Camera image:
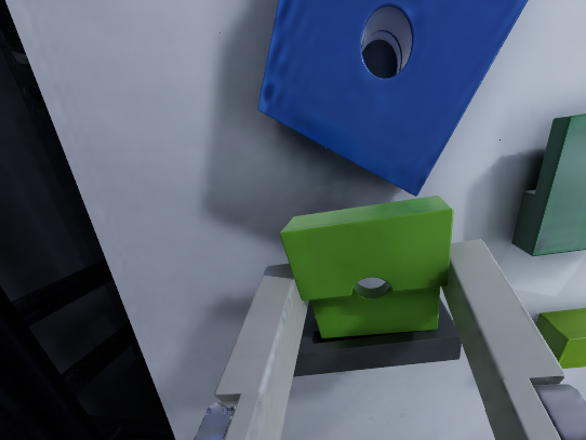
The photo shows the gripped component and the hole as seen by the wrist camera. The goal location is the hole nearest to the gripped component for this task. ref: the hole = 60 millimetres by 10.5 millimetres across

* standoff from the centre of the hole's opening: 1.4 mm
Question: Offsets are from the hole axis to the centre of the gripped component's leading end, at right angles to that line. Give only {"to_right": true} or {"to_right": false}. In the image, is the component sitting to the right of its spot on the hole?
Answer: {"to_right": true}
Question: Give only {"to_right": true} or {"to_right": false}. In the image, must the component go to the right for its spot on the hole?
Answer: {"to_right": false}
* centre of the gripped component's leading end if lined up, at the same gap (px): (367,328)
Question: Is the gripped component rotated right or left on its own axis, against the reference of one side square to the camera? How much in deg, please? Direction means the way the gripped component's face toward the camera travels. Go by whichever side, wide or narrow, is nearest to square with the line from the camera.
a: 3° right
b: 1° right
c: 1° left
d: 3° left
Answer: d
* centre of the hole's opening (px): (367,330)
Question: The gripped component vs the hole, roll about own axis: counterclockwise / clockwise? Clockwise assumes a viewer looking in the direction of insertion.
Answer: clockwise
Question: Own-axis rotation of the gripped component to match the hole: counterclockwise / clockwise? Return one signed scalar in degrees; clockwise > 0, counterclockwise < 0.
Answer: -3
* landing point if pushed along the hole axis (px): (377,329)
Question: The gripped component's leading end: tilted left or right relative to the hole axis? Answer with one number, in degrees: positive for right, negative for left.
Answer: 0
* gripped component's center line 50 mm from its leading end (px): (366,235)
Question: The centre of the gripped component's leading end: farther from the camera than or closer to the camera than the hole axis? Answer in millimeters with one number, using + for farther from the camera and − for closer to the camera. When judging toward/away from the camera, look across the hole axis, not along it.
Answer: -0.3
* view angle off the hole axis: 51°
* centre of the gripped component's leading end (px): (377,327)
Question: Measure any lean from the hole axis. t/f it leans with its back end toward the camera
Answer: true
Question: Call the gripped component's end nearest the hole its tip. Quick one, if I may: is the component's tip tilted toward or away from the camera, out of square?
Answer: Away
